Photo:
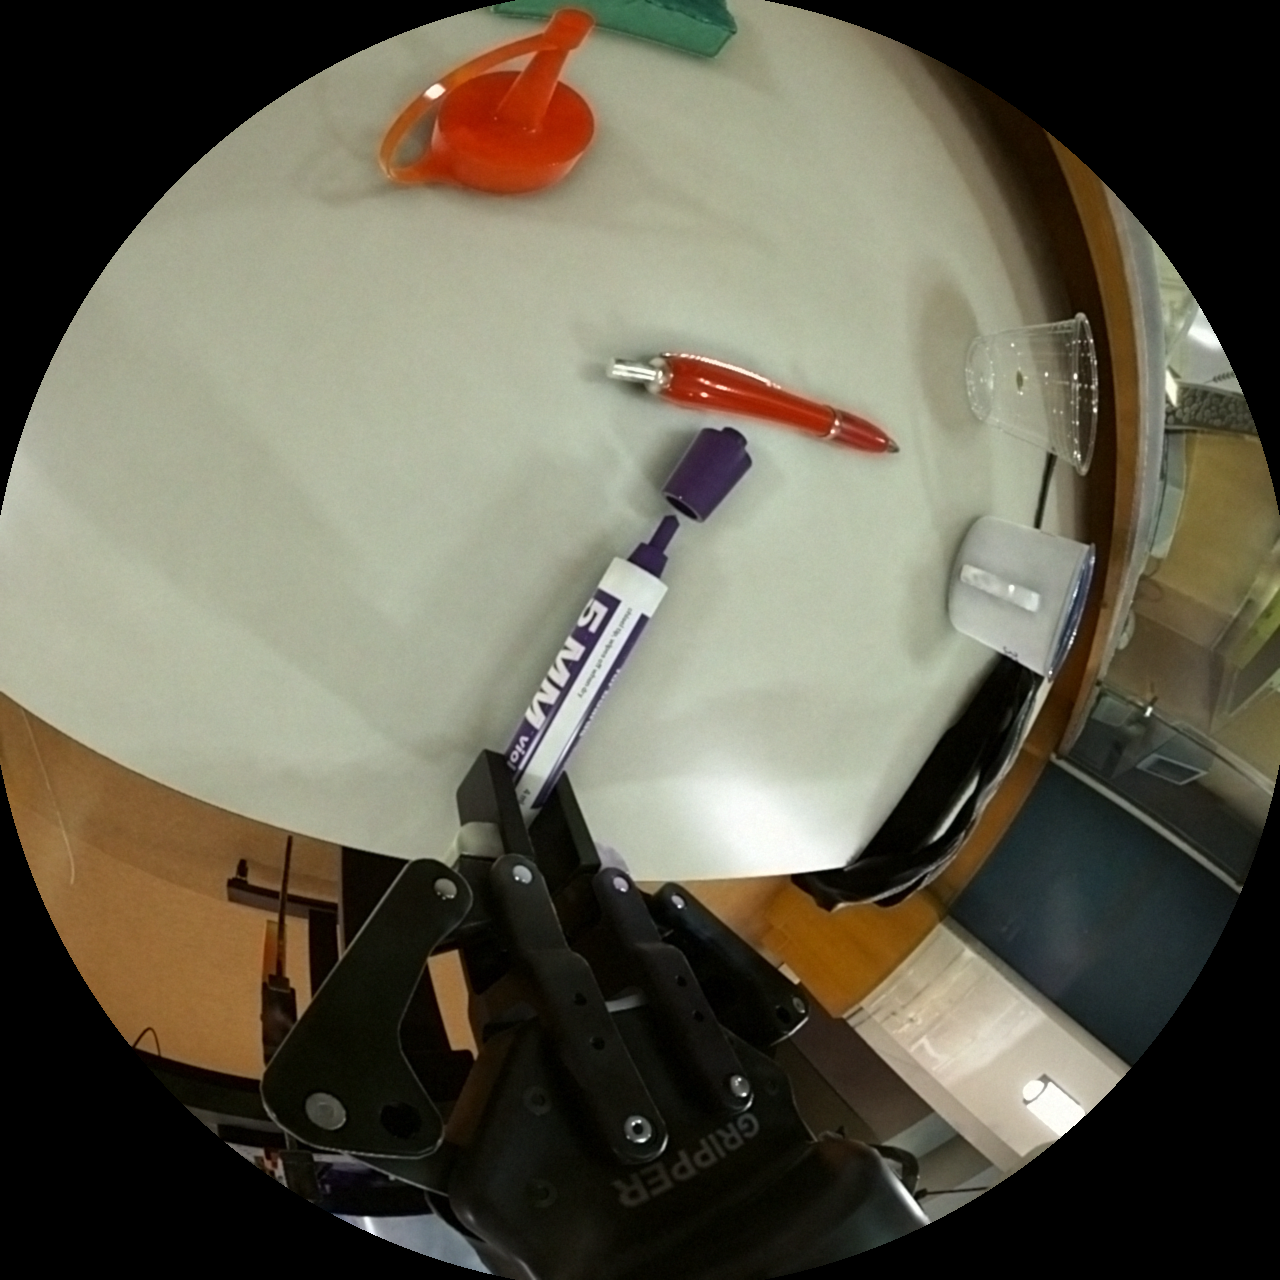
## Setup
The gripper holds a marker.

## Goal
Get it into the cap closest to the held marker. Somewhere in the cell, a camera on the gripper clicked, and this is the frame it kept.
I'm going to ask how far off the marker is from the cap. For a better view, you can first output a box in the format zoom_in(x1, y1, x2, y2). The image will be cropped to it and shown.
zoom_in(590, 460, 730, 600)
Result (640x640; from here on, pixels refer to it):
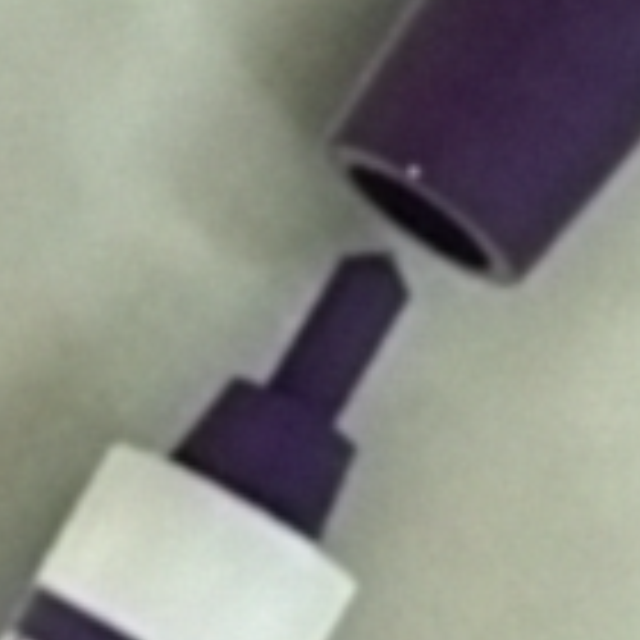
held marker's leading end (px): (392, 250)
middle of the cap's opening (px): (419, 217)
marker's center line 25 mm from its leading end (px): (186, 597)
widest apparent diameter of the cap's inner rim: 176 px
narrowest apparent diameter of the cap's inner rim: 40 px
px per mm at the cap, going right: 15.7
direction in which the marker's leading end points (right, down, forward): [0.50, -0.86, -0.04]
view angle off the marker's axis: 76°
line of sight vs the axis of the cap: 77°
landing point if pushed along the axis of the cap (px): (425, 205)

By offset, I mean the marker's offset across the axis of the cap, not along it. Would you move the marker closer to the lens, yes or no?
No

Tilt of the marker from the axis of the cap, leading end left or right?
left

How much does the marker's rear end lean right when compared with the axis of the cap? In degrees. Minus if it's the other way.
5
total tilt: 6°
